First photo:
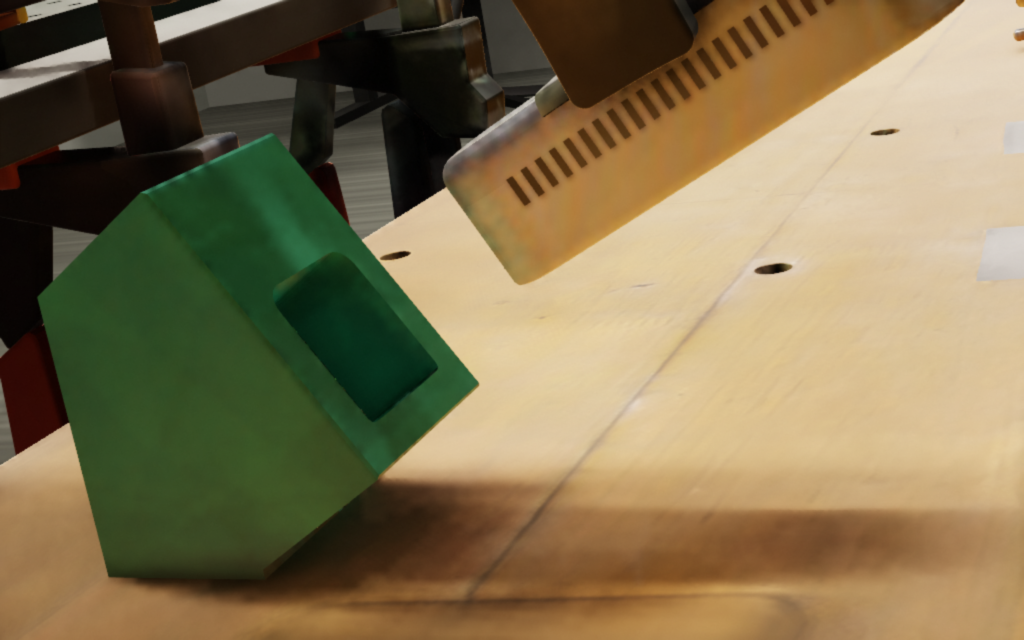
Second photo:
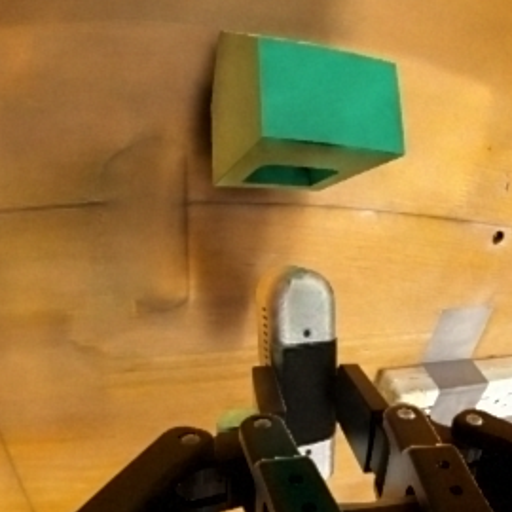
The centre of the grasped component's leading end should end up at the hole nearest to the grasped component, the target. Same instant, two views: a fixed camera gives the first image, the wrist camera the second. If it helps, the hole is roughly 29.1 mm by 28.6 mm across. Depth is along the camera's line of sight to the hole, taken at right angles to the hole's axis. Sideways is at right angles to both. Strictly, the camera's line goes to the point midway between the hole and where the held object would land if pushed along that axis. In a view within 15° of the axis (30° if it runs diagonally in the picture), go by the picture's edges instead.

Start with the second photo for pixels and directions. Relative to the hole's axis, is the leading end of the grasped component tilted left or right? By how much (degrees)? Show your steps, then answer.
Leading end at [293, 266]
50 mm back along its center line: [297, 400]
If it were straight, that would be at [293, 406]
The difference has a component of 3.8 px right
At about 2.7 px/mm, that's 3.8 / 2.7 = 1.4 mm
Its back end leans asin(1.4 / 50) = 2° that way, so its leading end points left
Final answer: 2 degrees left
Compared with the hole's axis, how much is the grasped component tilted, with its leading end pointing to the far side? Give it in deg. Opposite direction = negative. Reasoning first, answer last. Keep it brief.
If it were straight, the grasped component would be seen about 88° from end-on
It's seen about 95° from end-on
Its back end leans 95 - 88 = 7° to the far side, so its leading end points to the near side
Final answer: -7
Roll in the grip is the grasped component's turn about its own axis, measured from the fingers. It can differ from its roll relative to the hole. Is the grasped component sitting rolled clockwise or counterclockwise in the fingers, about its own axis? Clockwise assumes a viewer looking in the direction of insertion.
Clockwise
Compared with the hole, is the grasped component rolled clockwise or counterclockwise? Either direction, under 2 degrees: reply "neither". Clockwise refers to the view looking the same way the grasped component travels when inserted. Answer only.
Counterclockwise
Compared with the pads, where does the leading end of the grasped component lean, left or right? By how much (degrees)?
2 degrees left
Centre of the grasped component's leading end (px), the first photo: [480, 225]
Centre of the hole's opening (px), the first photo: [356, 332]
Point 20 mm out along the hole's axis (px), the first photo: [430, 268]
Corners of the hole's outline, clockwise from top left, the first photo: [264, 292], [340, 245], [440, 368], [373, 425]
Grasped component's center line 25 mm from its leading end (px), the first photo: [598, 146]
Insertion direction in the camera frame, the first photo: [-0.68, 0.55, 0.48]
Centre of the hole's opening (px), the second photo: [289, 176]
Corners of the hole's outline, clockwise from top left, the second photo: [239, 182], [263, 163], [344, 170], [309, 186]
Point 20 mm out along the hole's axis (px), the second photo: [290, 231]
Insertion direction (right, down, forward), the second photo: [-0.02, -0.99, -0.16]
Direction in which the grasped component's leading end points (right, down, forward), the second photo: [-0.07, -0.96, -0.28]
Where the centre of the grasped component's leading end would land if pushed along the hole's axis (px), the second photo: [290, 176]
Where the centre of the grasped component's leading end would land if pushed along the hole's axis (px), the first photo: [357, 330]
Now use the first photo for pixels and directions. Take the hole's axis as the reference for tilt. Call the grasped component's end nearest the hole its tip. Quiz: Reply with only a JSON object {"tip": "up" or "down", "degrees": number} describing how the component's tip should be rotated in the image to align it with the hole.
{"tip": "down", "degrees": 6}
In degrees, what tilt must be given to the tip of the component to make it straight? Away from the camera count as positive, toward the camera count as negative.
+4°
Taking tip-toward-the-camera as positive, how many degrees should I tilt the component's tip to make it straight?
-4 degrees
